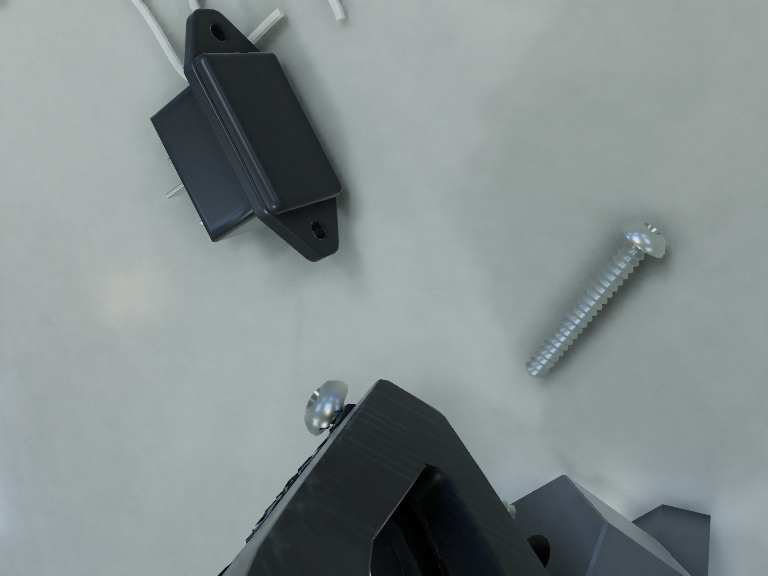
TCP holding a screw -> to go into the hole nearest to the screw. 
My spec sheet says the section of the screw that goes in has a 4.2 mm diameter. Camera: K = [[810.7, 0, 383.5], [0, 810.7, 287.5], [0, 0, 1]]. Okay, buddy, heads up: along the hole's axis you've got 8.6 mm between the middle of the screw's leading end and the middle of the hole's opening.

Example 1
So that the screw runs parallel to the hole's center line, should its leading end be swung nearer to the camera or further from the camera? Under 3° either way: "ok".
Further
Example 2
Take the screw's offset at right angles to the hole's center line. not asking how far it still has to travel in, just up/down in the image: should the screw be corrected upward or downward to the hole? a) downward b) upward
a
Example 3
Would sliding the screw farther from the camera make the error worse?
No
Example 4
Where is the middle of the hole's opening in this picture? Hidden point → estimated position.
[530, 558]
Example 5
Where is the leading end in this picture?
[511, 521]
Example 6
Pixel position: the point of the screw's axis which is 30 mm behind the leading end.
[336, 413]
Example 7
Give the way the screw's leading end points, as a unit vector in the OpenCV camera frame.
[0.80, 0.54, 0.24]
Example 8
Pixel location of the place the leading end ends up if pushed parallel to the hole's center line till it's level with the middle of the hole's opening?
[553, 550]
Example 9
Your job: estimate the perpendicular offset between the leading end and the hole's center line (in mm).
4.5 mm
